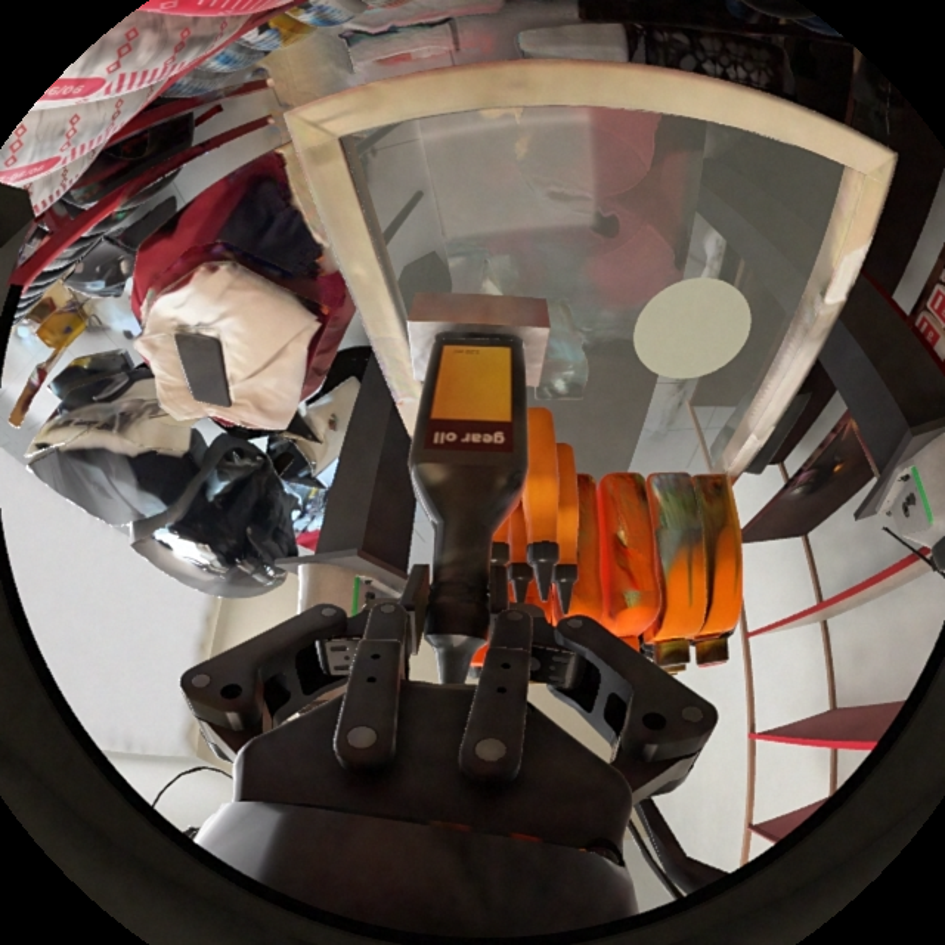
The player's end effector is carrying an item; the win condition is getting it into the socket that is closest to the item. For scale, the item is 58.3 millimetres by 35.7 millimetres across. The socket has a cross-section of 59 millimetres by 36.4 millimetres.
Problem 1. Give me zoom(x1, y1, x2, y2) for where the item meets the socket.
zoom(230, 220, 760, 750)
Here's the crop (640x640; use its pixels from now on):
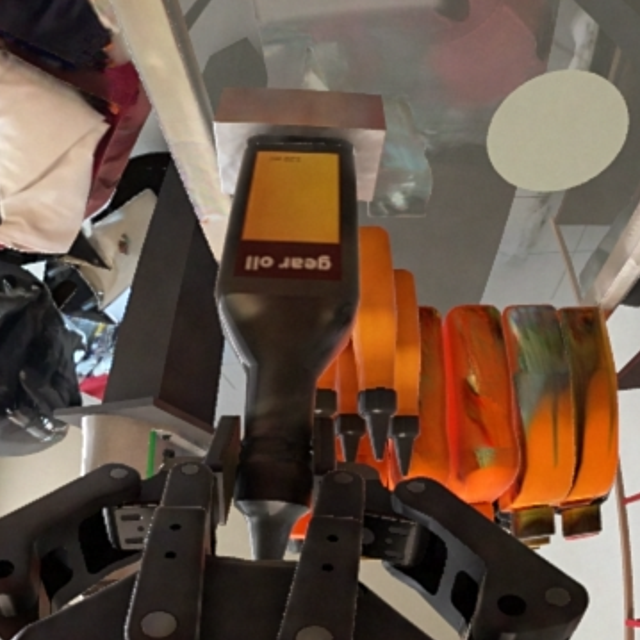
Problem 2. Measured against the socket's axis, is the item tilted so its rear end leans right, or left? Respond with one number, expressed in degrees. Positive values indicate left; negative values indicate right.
0
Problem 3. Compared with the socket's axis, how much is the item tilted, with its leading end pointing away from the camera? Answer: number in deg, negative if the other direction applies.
2
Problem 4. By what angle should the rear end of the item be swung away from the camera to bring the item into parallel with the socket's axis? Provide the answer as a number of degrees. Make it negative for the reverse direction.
2
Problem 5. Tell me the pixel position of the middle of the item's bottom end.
(298, 166)
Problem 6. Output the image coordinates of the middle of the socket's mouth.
(298, 162)
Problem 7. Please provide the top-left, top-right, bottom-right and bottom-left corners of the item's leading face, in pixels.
(244, 140), (353, 144), (349, 191), (249, 188)
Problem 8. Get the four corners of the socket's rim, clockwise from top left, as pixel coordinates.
(242, 133), (357, 139), (350, 190), (245, 184)
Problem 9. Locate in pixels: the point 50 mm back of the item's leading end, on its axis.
(293, 234)
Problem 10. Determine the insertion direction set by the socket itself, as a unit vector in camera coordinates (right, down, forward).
[0.05, -0.84, 0.53]
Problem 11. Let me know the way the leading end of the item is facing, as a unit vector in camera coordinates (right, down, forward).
[0.06, -0.82, 0.57]
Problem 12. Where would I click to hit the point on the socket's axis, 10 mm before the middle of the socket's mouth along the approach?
(298, 174)
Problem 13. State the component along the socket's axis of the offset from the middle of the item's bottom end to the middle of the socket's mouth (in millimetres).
3.5 mm
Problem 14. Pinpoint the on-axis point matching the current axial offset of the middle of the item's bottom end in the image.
(298, 166)
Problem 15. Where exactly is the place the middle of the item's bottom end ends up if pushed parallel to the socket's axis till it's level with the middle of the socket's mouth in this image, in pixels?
(299, 162)
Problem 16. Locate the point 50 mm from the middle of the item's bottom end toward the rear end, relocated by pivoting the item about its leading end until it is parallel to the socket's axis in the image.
(294, 238)
